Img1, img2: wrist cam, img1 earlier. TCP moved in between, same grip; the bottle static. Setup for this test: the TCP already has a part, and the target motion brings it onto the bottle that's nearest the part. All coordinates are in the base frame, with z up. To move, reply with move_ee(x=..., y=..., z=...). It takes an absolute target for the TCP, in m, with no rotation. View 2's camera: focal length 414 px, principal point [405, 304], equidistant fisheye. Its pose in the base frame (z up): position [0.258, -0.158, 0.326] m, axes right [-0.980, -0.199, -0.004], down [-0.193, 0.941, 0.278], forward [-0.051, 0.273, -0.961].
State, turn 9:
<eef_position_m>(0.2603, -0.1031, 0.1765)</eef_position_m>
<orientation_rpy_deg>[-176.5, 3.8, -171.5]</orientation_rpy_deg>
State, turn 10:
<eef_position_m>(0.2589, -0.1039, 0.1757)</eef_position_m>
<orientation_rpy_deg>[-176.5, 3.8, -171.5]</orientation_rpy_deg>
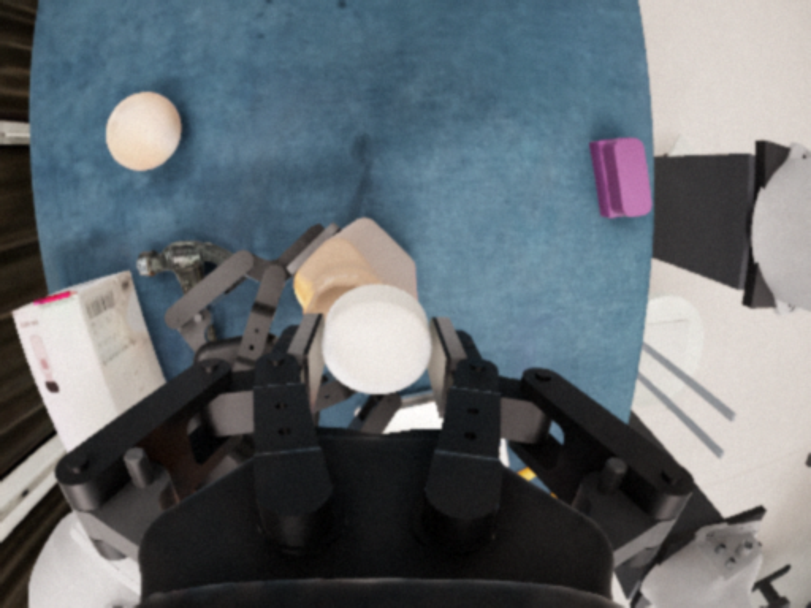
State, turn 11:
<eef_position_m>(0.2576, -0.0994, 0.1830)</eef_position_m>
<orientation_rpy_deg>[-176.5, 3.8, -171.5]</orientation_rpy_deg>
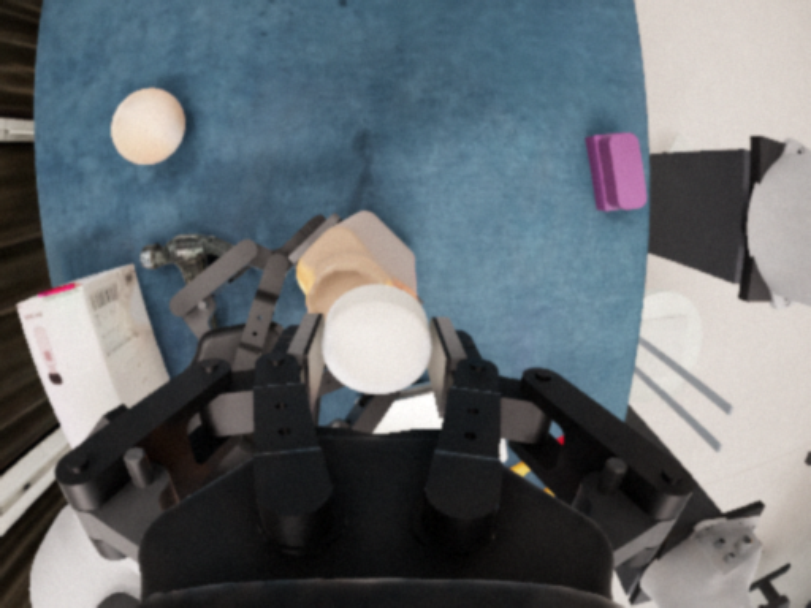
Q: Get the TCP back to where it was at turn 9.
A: move_ee(x=0.2603, y=-0.1031, z=0.1765)
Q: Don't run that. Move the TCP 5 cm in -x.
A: move_ee(x=0.2076, y=-0.0994, z=0.1830)
